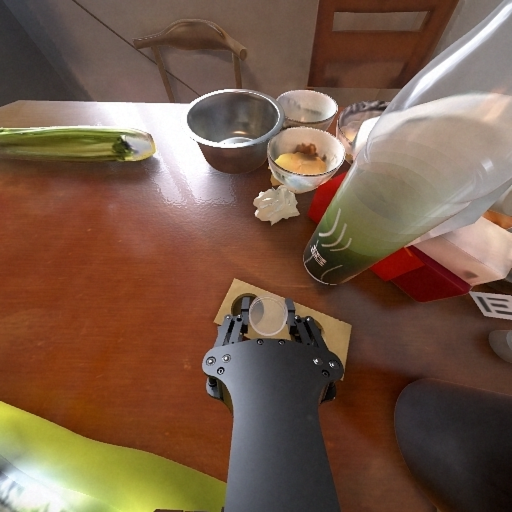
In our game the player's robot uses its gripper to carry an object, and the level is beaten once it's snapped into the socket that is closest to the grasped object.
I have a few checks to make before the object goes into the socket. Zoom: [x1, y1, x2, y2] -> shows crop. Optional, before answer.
[220, 250, 350, 380]
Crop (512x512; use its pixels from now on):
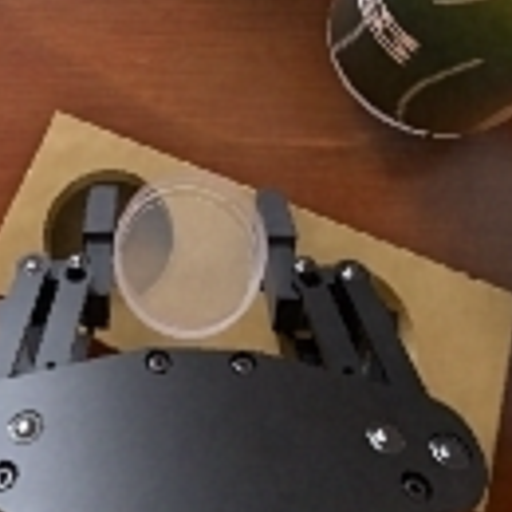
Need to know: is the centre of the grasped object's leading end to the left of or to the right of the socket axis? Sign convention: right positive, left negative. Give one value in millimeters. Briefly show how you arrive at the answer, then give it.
Leading end at (185, 262), socket at (108, 234)
Gap along the axis ≈ 18.9 mm
Pushed straight in, it lands at (181, 269)
Its miss has a component of 73.3 px right
Scale that way ≈ 3.47 px/mm
Offset = 73.3 / 3.47 = 21.1 mm
Answer: 21.1
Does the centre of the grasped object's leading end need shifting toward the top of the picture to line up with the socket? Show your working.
Leading end at (185, 262), socket at (108, 234)
Gap along the axis ≈ 18.9 mm
Pushed straight in, it lands at (181, 269)
Its miss has a component of 35.4 px toward the bottom of the picture
Scale that way ≈ 3.64 px/mm
Offset = 35.4 / 3.64 = 9.7 mm
Answer: Yes
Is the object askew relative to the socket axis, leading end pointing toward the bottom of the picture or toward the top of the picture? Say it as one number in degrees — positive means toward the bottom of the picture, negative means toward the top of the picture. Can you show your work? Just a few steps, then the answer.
Leading end at (185, 262)
20 mm back along its center line: (191, 245)
If it were straight, that would be at (190, 253)
The difference has a component of 8.2 px toward the top of the picture
At about 4.49 px/mm, that's 8.2 / 4.49 = 1.8 mm
Its top leans asin(1.8 / 20) = 5° that way, so its leading end points toward the bottom of the picture
Answer: 5
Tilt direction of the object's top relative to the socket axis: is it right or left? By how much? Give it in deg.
0 degrees
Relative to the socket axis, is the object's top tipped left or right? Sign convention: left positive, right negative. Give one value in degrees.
0
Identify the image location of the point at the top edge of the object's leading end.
(183, 196)
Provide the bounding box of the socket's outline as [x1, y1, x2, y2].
[42, 169, 173, 305]
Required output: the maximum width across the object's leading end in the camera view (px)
140 px
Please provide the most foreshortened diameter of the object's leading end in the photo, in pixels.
132 px
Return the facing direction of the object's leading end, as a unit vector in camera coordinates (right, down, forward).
[-0.01, 0.51, 0.86]
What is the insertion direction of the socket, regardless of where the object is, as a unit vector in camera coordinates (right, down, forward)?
[0.00, 0.43, 0.90]
